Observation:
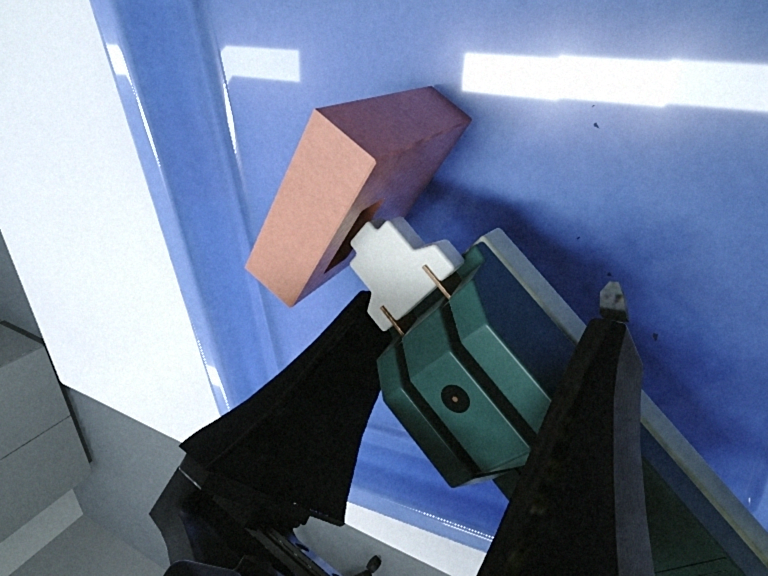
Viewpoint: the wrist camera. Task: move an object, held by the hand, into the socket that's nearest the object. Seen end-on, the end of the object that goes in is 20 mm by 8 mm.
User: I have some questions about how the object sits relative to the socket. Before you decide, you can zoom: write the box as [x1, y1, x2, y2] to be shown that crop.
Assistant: [240, 110, 600, 470]
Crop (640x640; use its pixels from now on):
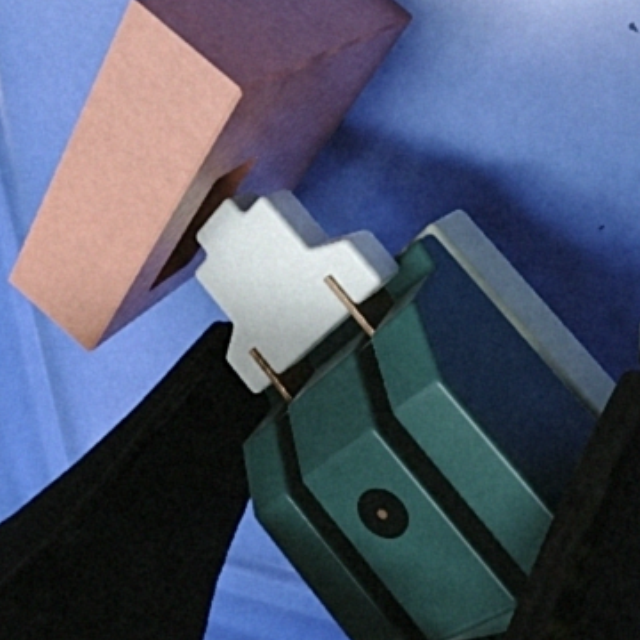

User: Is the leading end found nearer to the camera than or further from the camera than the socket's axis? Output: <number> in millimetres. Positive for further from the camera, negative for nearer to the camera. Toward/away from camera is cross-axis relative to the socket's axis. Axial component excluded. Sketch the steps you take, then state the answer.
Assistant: Leading end at x=223, y=212, socket at x=201, y=225
Gap along the axis ≈ 1.3 mm
Pushed straight in, it lands at x=217, y=207
Its miss has a component of 0.0 px further from the camera
Scale that way ≈ 1.31 px/mm
Offset = 0.0 / 1.31 = 0.0 mm
Final answer: 0.0

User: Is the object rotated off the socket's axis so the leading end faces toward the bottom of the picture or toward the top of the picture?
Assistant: Up

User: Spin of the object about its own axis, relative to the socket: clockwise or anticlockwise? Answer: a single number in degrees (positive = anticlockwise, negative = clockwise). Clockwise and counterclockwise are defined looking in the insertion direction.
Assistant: -3

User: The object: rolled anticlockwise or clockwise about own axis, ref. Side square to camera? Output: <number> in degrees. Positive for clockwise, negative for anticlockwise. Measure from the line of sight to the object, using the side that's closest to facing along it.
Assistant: -34

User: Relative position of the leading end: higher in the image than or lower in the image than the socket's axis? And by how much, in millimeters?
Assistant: Higher, 3.9 mm

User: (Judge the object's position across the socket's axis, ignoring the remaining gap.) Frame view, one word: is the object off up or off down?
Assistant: up

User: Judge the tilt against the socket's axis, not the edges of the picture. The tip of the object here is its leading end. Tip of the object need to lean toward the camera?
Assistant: Yes

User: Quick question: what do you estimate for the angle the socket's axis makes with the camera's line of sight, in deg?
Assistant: 78 degrees

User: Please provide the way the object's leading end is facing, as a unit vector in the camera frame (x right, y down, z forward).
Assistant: [-0.63, -0.77, 0.14]

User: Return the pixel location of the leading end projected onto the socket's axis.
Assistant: x=207, y=230
